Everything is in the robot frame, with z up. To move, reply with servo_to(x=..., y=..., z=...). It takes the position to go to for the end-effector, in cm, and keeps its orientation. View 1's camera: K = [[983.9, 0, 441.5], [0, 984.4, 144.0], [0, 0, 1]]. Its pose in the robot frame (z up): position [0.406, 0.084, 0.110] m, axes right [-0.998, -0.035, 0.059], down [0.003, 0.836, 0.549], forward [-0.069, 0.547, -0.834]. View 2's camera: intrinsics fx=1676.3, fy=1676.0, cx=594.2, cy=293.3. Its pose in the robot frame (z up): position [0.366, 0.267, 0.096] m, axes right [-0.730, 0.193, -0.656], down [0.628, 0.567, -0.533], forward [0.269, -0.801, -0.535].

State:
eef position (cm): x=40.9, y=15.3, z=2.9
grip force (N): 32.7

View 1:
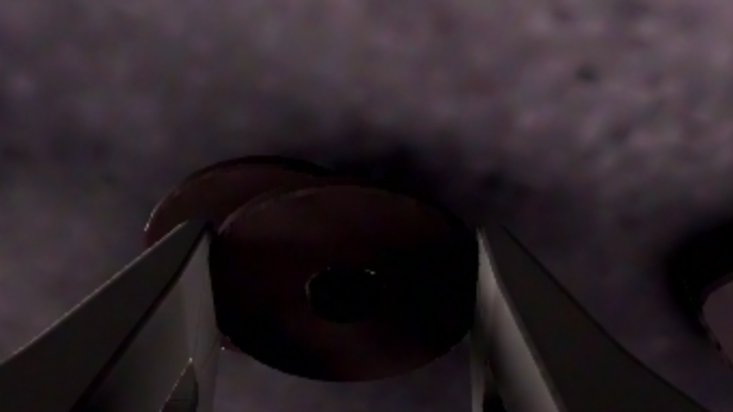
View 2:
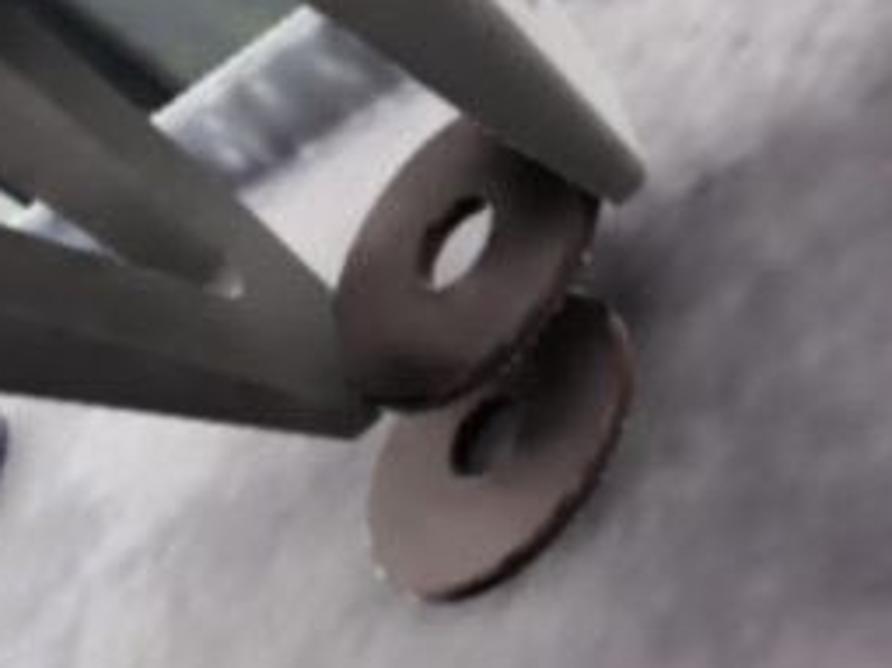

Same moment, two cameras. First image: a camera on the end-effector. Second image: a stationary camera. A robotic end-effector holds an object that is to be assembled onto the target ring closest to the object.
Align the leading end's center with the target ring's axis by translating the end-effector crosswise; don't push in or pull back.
servo_to(x=41.8, y=16.0, z=2.9)
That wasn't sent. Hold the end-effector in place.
servo_to(x=40.9, y=15.3, z=2.9)
